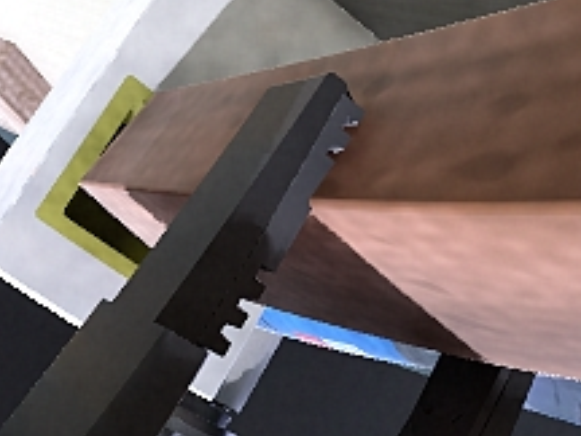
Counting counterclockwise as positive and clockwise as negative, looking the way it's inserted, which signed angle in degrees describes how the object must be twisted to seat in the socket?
7°
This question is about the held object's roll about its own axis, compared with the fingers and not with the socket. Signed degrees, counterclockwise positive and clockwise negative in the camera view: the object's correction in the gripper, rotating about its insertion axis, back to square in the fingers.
6°
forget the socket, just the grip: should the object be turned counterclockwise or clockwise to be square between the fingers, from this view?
counterclockwise
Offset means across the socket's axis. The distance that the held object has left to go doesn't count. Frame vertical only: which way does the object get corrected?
Toward the bottom
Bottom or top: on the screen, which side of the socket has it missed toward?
top
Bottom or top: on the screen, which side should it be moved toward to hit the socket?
bottom
